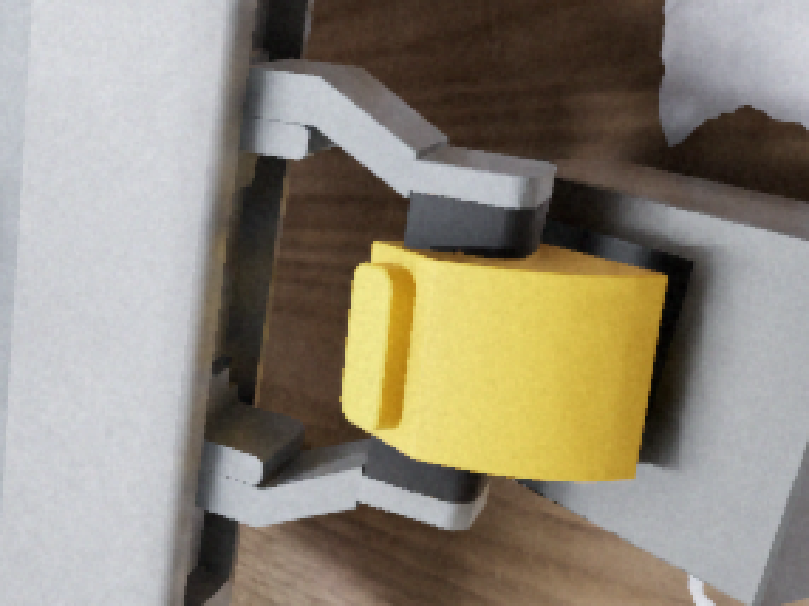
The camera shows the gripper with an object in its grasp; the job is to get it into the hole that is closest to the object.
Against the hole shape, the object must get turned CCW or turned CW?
CW
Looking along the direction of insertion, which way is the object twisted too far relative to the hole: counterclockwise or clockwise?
counterclockwise
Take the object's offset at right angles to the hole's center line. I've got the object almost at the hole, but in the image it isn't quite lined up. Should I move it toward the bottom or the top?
top
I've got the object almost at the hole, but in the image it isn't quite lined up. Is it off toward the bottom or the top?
bottom
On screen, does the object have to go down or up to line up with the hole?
Up
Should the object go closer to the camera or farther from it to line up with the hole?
Farther
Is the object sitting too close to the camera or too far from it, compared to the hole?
Too close
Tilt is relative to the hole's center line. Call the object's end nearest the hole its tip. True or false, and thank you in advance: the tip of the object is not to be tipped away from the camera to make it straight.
False
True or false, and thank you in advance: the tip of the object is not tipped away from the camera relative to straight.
True
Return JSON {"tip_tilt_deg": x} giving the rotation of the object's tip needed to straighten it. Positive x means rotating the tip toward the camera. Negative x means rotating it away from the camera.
{"tip_tilt_deg": -12.0}
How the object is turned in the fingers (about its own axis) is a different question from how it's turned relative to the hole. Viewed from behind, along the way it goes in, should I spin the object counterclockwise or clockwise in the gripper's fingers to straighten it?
clockwise
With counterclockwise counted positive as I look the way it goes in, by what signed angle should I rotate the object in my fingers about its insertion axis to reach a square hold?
-5.9°
